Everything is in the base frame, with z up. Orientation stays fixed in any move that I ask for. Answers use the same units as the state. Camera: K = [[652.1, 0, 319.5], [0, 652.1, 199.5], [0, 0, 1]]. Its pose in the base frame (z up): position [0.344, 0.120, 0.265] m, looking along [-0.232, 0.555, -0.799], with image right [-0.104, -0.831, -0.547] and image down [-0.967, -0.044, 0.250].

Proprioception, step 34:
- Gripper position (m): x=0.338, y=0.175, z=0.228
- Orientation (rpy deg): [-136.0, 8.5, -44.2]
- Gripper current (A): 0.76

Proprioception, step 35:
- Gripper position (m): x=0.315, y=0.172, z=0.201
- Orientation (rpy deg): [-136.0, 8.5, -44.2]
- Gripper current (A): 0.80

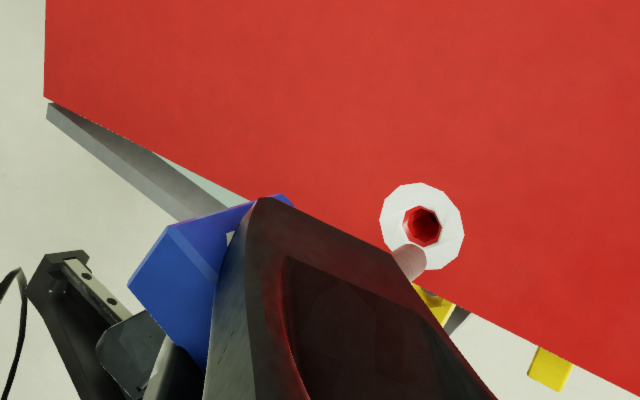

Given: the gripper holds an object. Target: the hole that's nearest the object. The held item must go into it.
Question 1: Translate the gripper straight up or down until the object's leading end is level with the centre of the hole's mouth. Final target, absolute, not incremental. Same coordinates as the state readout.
x=0.315, y=0.172, z=0.176
